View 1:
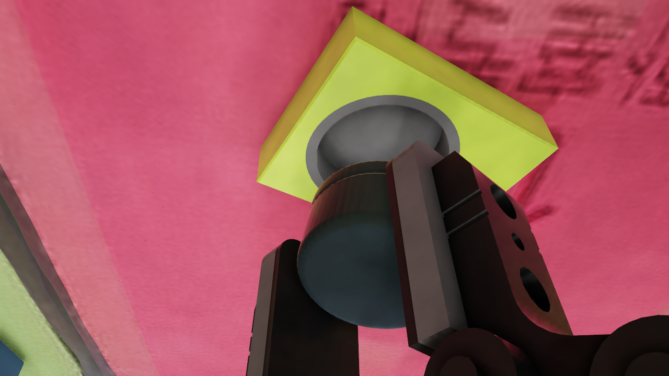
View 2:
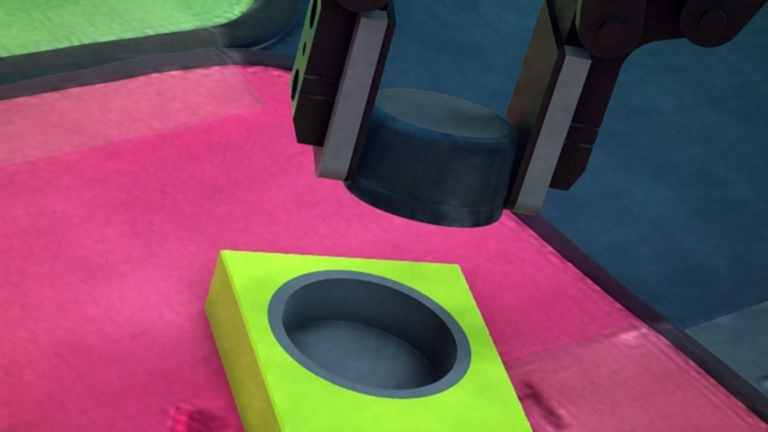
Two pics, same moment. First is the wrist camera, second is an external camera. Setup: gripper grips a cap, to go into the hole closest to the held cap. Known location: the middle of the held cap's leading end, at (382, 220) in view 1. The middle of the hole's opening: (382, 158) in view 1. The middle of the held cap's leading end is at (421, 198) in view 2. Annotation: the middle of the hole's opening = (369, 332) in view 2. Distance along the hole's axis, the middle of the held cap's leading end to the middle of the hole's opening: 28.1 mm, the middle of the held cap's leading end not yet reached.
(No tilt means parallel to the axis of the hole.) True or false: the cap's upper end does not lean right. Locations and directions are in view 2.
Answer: true
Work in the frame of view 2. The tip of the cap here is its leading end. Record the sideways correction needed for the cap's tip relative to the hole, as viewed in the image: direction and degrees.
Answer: Left, 4°
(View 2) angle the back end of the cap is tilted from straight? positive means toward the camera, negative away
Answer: -14°
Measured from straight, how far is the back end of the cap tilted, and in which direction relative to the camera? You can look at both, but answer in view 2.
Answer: 14°, away from the camera
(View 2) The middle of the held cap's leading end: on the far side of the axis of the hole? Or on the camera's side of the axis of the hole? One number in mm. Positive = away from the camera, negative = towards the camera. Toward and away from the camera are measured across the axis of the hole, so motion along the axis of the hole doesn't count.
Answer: +8
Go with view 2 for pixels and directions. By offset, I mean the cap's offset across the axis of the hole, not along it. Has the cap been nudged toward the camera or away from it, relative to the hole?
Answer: Away from it
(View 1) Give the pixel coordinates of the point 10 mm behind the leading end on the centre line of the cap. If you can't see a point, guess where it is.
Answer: (378, 252)
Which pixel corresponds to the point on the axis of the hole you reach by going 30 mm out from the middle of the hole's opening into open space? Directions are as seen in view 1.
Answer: (394, 248)
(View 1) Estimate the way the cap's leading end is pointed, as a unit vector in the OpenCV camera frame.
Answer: [0.17, -0.58, 0.79]
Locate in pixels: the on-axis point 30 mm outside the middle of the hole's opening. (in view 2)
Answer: (408, 208)
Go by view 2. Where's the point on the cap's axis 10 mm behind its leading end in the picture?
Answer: (432, 150)
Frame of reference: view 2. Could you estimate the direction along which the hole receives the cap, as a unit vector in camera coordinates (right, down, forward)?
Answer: [-0.25, 0.81, 0.53]
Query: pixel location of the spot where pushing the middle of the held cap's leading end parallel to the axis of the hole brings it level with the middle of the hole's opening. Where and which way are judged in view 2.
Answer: (385, 313)
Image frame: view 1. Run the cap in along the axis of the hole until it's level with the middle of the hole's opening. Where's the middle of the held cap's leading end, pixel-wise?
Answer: (372, 137)
